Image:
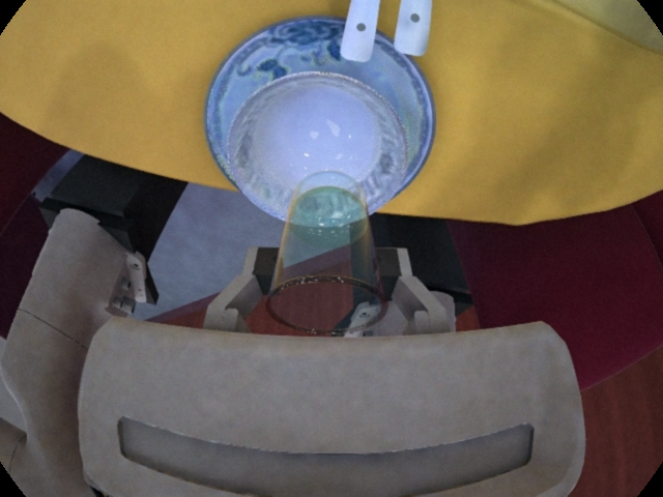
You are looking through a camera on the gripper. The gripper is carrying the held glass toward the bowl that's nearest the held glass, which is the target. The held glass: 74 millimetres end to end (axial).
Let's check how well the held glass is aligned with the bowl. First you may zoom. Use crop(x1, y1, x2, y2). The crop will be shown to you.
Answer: crop(50, 0, 420, 370)
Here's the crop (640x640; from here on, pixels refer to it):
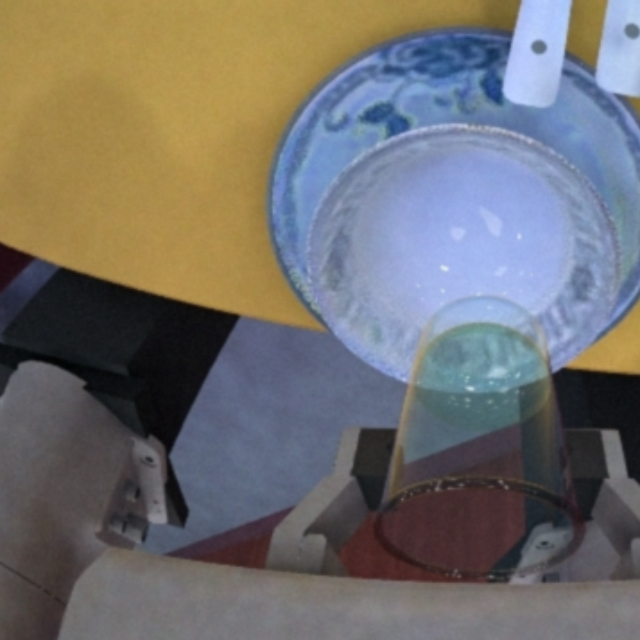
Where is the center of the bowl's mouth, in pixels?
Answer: [462, 283]
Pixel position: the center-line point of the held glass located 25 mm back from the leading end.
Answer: [481, 394]
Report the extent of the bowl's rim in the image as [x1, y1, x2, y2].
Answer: [311, 132, 615, 390]
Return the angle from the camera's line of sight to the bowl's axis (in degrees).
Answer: 33.0
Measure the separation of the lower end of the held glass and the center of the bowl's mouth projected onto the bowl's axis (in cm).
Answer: 1.88
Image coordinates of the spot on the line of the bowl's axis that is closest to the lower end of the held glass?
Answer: [459, 314]
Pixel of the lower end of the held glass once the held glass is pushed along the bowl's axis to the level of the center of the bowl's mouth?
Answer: [483, 308]
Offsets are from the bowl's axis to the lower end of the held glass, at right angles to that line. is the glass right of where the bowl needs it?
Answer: yes
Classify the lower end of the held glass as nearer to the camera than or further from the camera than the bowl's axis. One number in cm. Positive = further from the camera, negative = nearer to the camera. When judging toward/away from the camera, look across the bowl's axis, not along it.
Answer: 1.10
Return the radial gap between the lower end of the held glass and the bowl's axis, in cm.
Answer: 1.37
